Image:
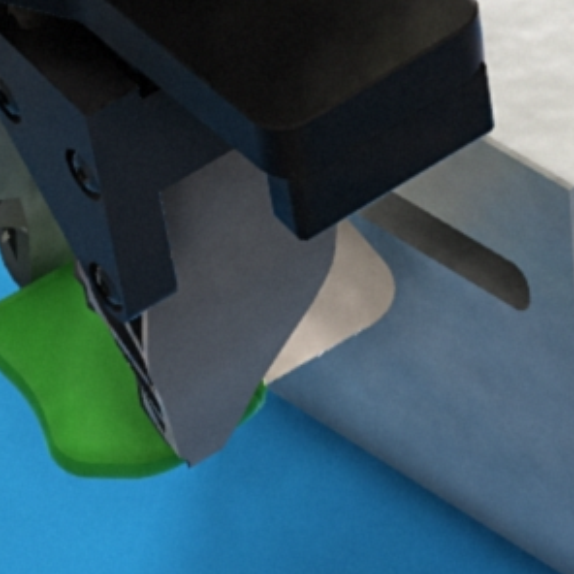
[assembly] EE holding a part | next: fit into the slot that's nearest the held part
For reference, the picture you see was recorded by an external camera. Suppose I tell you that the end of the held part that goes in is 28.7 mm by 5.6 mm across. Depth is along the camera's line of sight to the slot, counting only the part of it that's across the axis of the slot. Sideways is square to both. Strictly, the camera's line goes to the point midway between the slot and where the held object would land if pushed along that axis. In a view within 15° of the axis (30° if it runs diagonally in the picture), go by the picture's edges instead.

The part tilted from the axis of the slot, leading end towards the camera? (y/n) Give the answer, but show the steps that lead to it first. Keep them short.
If it were straight, the part would be seen about 61° from end-on
It's seen about 67° from end-on
Its tail end leans 67 - 61 = 6° away from the camera, so its leading end points towards the camera
=> Yes
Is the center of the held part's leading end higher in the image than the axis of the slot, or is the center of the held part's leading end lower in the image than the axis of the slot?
Higher
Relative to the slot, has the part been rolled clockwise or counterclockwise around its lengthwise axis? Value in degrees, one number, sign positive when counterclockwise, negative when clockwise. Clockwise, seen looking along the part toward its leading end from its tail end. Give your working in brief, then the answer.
Across its leading end, its midline runs from (302,167) to (403,284)
Matched to the slot, that would run from (302,181) to (404,270)
So it's rolled about 16° clockwise
=> -16
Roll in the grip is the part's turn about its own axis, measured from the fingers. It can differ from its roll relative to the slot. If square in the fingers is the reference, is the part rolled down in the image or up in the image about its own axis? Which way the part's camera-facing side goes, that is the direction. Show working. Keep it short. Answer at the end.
Across its leading end, its midline runs from (302,167) to (403,284)
Square in the fingers, that would run from (302,181) to (404,269)
So it's rolled about 16° down in the image
=> Down
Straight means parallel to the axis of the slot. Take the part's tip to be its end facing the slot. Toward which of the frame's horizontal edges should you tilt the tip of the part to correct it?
Toward the top edge
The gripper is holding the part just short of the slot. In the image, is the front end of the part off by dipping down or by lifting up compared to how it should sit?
down
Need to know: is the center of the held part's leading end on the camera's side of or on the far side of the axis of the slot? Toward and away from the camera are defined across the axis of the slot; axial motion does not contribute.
Far side
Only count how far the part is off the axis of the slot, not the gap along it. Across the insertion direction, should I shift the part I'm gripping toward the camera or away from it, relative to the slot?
I should shift it toward the camera.
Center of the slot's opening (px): (432,237)
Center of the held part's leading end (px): (352,225)
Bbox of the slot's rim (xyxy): [335, 157, 531, 318]
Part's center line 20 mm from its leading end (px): (220,304)
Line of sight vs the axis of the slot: 60°
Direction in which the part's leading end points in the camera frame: [0.79, -0.48, 0.39]
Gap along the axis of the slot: 2.3 mm
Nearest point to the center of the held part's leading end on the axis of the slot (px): (419,247)
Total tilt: 10°
